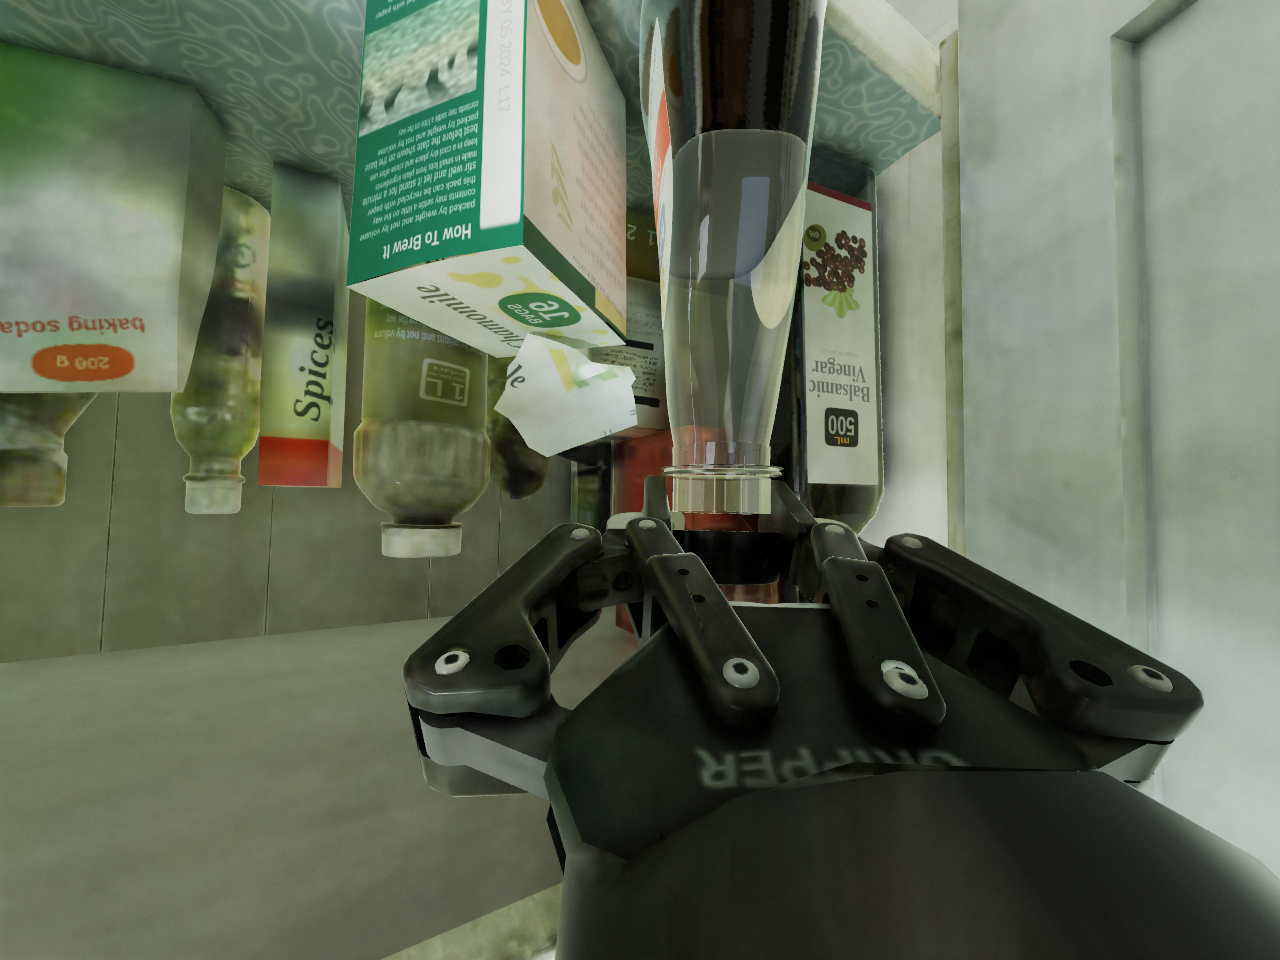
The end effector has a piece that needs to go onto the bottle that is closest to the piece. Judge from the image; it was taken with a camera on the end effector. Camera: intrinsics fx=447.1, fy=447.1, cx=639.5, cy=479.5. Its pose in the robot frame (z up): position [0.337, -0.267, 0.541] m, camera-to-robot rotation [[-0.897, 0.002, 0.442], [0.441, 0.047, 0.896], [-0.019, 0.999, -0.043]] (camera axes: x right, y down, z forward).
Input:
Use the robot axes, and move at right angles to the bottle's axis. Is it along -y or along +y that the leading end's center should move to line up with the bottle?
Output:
+y

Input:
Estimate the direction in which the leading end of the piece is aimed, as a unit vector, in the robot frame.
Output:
[0.02, 0.07, -1.00]

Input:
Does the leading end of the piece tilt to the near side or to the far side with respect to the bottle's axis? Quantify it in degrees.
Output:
4° to the far side

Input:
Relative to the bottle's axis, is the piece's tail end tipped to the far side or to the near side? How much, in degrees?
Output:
4° to the near side

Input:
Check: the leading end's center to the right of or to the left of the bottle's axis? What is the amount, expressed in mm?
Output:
0.4 mm left

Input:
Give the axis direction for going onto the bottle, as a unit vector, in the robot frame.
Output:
[0.00, 0.00, -1.00]
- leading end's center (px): (718, 531)
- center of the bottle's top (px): (719, 512)
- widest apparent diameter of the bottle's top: 97 px
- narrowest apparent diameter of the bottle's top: 3 px
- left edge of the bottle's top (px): (671, 511)
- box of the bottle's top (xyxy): [672, 510, 769, 514]
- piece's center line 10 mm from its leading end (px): (718, 560)
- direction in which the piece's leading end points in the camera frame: [0.03, -0.99, 0.12]
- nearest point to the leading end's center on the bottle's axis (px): (719, 529)
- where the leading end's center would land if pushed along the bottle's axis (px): (718, 512)
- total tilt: 5°
